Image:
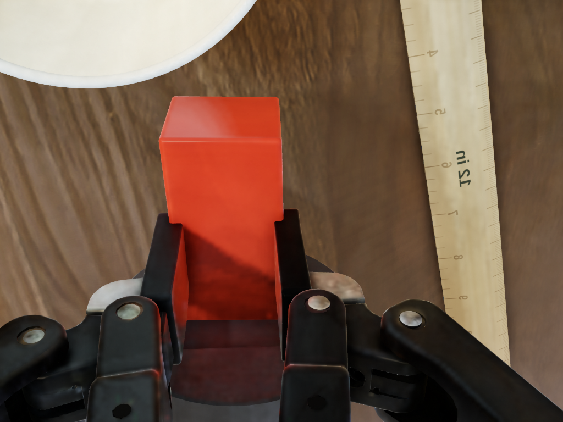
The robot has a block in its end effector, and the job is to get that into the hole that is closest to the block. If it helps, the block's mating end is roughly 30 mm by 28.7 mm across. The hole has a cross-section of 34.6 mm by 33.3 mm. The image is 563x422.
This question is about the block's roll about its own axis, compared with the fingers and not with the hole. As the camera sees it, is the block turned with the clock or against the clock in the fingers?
with
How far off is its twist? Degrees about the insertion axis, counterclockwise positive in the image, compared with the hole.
-3
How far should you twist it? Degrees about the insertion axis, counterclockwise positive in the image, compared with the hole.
+3
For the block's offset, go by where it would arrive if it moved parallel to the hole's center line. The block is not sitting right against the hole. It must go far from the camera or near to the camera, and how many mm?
Near to the camera, by 4.9 mm.
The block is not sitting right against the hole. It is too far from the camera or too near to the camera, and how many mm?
Too far from the camera, by 4.9 mm.
